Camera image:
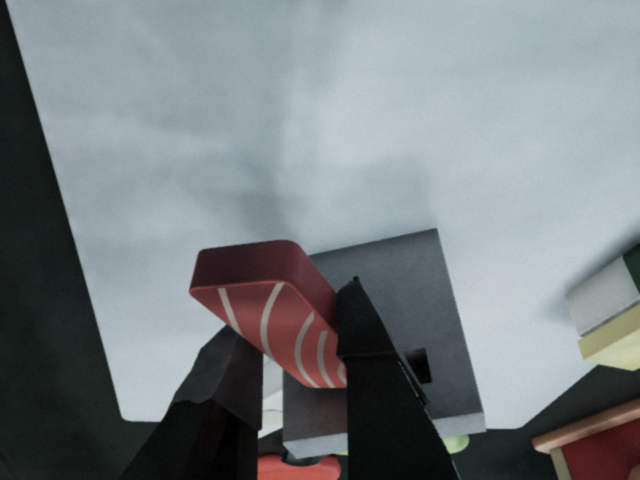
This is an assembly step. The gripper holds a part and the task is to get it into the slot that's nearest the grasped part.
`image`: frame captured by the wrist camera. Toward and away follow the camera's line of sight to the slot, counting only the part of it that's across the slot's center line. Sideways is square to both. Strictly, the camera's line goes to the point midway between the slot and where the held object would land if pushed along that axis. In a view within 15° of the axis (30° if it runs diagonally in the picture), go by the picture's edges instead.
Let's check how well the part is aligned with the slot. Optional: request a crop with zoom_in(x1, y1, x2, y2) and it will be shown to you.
zoom_in(170, 90, 540, 460)
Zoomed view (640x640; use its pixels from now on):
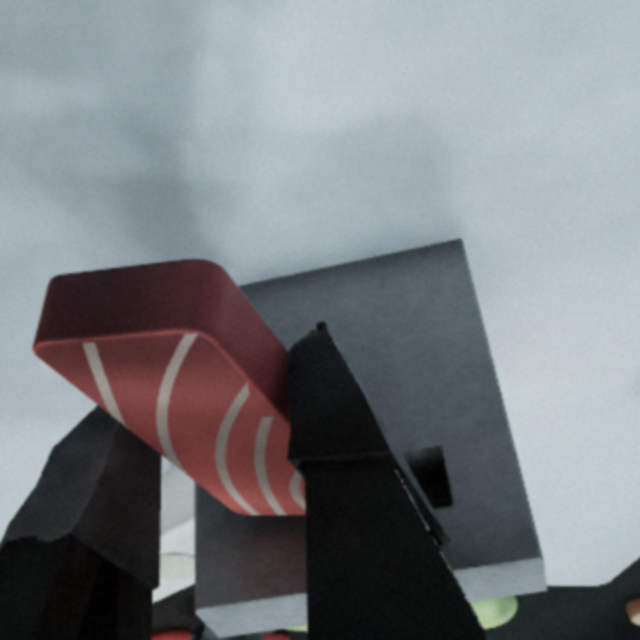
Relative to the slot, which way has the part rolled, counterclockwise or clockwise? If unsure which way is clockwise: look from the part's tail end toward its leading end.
Clockwise
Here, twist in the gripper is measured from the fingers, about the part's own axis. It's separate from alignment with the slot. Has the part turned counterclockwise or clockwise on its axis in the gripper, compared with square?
Clockwise
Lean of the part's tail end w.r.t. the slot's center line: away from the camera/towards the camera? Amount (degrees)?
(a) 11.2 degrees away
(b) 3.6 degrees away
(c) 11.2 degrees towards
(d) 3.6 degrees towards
d
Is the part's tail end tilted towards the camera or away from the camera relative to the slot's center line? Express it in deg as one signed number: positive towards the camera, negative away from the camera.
3.6
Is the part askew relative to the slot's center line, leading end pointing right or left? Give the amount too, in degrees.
7.0 degrees right
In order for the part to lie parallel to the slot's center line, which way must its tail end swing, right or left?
Right
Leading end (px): (304, 488)
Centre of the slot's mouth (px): (374, 487)
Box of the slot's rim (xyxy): [300, 445, 453, 529]
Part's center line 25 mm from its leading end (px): (257, 441)
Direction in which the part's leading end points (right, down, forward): [0.36, 0.51, 0.78]
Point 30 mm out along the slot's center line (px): (342, 410)
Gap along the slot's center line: 4.6 mm
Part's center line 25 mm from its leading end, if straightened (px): (270, 425)
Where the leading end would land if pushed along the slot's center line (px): (310, 498)
